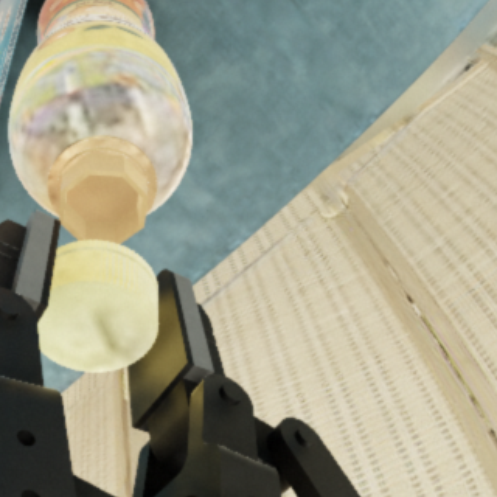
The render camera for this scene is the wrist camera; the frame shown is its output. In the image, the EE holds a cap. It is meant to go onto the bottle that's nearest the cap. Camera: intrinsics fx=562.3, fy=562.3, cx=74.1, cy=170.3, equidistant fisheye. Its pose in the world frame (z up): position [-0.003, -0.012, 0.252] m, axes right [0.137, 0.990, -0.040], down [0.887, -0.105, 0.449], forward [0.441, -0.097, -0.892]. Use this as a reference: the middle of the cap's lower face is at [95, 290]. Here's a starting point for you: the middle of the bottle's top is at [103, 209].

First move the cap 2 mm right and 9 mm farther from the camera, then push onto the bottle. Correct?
Not yet. That move goes the wrong way. Swing the cap's back end 3 deg right, pivoting on its leading end. Move the cap 2 mm right and 9 mm closer to the camera. Then push it straight on.
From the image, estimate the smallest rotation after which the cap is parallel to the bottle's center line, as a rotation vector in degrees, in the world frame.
[-3, 0, 0]
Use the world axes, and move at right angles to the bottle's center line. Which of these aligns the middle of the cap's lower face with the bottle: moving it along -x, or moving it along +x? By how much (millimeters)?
9 mm -x
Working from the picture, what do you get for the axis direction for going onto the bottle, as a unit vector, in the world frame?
[0.00, 0.00, -1.00]
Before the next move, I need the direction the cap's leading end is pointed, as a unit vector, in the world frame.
[-0.01, 0.05, -1.00]
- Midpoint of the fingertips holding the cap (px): [95, 287]
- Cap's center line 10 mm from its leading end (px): [92, 318]
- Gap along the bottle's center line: 23 mm
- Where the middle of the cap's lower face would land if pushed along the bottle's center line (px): [95, 237]
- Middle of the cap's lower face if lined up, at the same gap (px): [103, 260]
